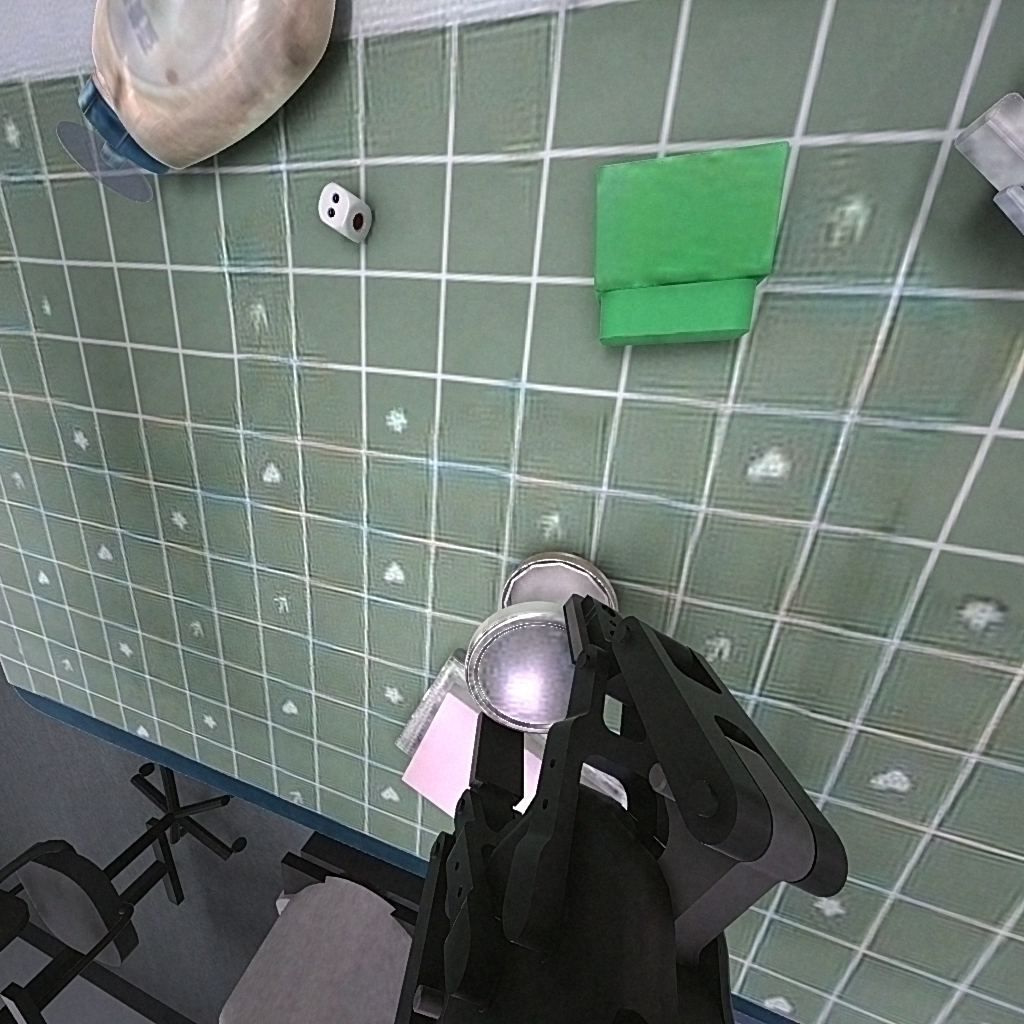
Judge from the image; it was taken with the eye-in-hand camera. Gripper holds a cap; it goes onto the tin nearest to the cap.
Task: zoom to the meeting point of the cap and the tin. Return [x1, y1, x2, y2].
[400, 500, 710, 810]
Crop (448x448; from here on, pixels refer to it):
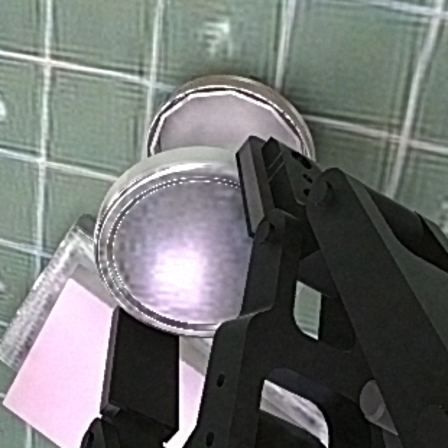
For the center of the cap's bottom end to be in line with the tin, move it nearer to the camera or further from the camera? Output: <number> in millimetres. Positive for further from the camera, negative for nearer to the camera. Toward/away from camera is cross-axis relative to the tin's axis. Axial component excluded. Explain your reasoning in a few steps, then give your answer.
Leading end at [201, 236], tin at [225, 164]
Gap along the axis ≈ 39.5 mm
Pushed straight on, it lands at [223, 173]
Its miss has a component of 9.1 px further from the camera
Scale that way ≈ 2.28 px/mm
Offset = 9.1 / 2.28 = 4.0 mm
=> -4.0
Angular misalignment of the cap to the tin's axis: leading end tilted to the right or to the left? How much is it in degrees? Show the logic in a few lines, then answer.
Leading end at [201, 236]
10 mm back along its center line: [201, 260]
If it were straight, that would be at [193, 257]
The difference has a component of 8.1 px to the right
At about 3.4 px/mm, that's 8.1 / 3.4 = 2.4 mm
Its tail end leans asin(2.4 / 10) = 14° that way, so its leading end points to the left
=> left, 14°
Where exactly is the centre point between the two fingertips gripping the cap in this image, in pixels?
[204, 239]
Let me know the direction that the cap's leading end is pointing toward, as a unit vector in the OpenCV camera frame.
[0.05, -0.33, 0.94]
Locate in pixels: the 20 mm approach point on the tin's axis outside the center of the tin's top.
[214, 192]
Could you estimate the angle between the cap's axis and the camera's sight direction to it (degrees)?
41°
